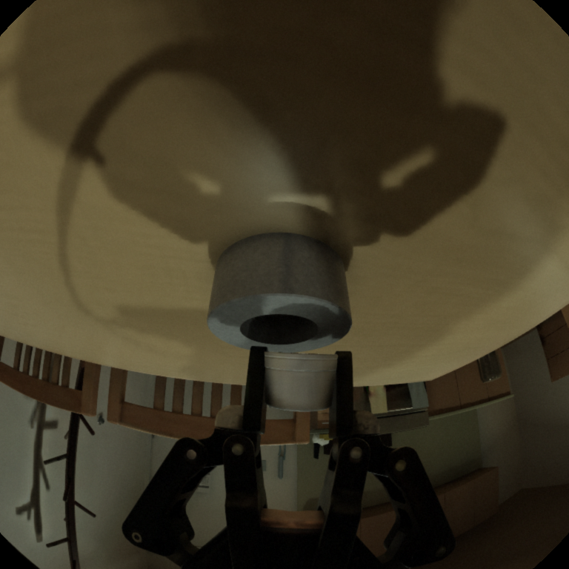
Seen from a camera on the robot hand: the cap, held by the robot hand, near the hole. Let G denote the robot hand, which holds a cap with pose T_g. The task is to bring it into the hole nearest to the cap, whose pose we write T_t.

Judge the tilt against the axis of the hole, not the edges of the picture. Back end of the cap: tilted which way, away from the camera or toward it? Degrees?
Away from the camera, 18°
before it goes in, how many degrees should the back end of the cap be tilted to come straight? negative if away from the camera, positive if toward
+18°
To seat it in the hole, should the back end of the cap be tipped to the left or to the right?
right
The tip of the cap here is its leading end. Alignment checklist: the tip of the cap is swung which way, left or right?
right
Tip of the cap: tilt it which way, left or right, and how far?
3° to the left
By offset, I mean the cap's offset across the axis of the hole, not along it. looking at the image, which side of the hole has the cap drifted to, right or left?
right
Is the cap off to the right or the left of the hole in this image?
The right
